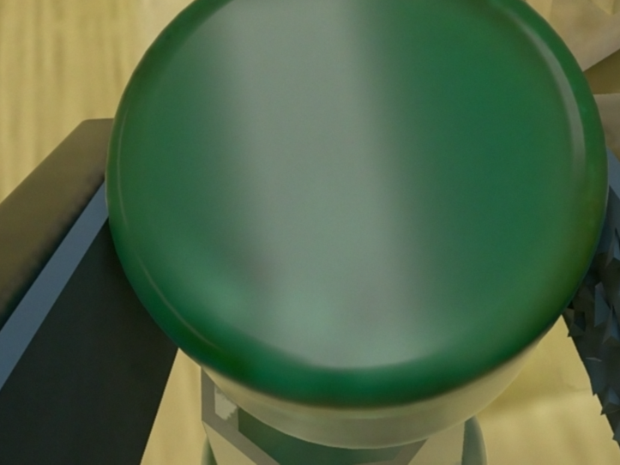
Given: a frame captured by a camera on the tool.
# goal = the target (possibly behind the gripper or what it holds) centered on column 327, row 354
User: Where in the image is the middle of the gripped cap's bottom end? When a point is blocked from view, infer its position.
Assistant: [361, 249]
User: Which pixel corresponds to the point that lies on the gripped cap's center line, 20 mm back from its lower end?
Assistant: [353, 162]
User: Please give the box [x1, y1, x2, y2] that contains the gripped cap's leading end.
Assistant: [170, 79, 555, 449]
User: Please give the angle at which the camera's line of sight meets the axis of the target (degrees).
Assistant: 29 degrees
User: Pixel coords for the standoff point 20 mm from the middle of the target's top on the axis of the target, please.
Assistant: [313, 242]
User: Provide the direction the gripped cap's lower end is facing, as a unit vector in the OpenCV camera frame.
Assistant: [0.06, 0.42, 0.91]
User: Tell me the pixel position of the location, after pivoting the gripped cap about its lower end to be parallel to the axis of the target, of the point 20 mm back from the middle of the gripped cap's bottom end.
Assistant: [351, 95]
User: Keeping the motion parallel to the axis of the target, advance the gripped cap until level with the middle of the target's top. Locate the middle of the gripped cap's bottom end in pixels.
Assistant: [368, 355]
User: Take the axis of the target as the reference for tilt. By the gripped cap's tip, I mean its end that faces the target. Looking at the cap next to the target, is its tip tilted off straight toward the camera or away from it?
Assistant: Its tip is tilted off away from the camera.
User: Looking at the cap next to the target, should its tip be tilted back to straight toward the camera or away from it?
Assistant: Its tip should be tilted back toward the camera.
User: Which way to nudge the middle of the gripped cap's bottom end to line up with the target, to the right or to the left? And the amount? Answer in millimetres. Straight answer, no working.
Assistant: Left, 4.2 mm
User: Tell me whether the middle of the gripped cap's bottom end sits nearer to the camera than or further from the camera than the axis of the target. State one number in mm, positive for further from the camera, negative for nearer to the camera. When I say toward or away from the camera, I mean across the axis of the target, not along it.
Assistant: -0.6
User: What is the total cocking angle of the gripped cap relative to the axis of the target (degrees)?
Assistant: 17 degrees
